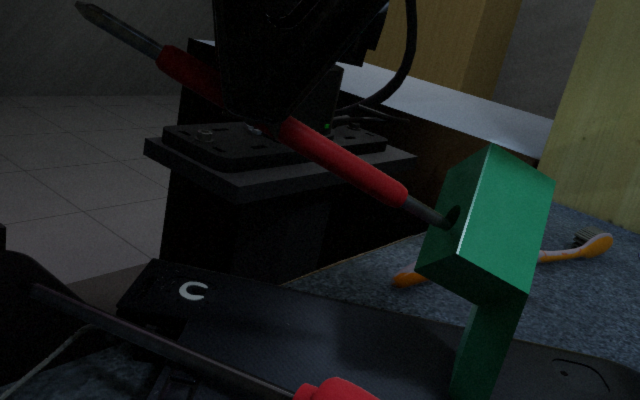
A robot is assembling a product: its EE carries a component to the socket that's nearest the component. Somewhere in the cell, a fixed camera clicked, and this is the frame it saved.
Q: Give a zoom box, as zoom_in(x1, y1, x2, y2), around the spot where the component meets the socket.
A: zoom_in(350, 160, 470, 280)
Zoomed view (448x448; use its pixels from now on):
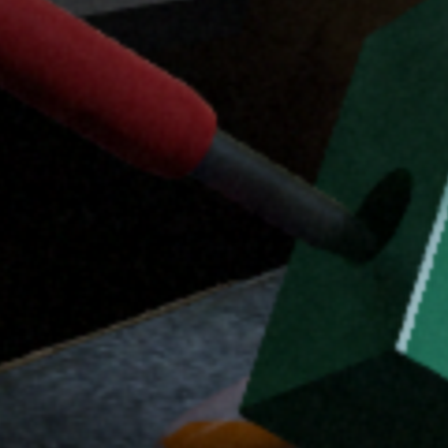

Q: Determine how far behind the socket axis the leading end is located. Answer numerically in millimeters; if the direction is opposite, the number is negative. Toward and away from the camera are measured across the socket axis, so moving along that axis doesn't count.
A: -4.5

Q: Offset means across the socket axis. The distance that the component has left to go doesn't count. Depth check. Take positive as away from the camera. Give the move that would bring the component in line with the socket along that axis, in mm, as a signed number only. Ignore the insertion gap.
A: +4.5

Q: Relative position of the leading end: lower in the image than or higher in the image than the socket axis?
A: lower

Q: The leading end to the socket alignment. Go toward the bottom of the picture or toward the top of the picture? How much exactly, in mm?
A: up, 2.4 mm

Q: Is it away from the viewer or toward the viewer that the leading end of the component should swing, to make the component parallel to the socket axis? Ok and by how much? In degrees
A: toward, 10°
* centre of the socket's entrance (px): (377, 218)
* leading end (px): (368, 250)
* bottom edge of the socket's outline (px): (348, 267)
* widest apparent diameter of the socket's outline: 115 px
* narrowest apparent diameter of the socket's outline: 44 px
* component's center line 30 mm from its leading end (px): (34, 50)
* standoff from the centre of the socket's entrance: 1.1 mm
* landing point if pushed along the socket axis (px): (381, 258)
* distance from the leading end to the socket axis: 5.1 mm
